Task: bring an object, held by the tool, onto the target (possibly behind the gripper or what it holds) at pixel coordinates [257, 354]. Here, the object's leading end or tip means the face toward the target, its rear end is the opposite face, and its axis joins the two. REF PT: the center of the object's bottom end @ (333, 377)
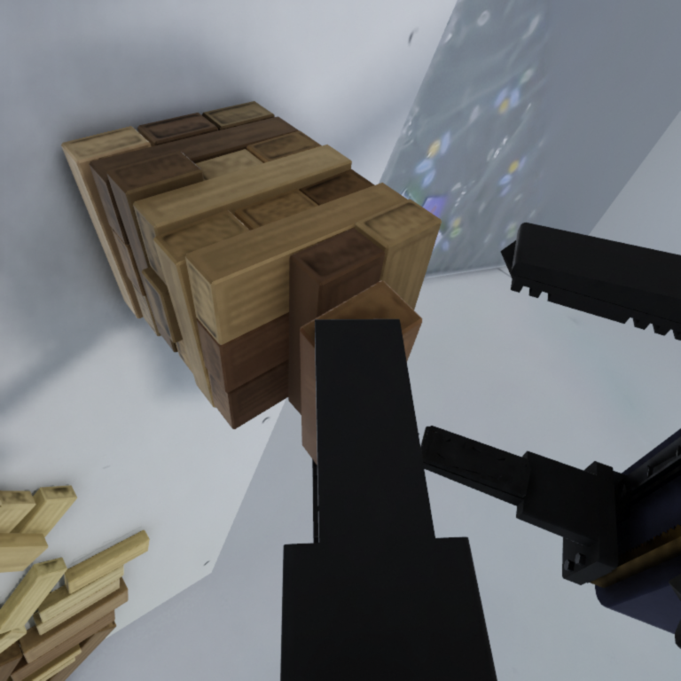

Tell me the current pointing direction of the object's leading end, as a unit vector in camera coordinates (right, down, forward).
[-0.61, -0.69, 0.39]

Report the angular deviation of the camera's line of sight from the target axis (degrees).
57 degrees

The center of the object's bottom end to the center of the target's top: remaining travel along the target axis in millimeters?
23 mm

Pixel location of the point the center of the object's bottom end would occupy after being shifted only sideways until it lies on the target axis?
(305, 409)

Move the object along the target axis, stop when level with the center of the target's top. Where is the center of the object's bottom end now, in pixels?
(283, 325)

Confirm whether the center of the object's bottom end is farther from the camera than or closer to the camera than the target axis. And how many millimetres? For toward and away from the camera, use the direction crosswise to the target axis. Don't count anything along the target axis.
Closer, 3 mm

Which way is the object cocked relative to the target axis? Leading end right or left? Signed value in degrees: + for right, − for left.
+4

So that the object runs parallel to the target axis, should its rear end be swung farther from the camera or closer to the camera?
Closer

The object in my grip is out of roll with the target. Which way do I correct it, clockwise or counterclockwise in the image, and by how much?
Clockwise, by 7°.

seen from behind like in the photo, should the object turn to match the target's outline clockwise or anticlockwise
clockwise
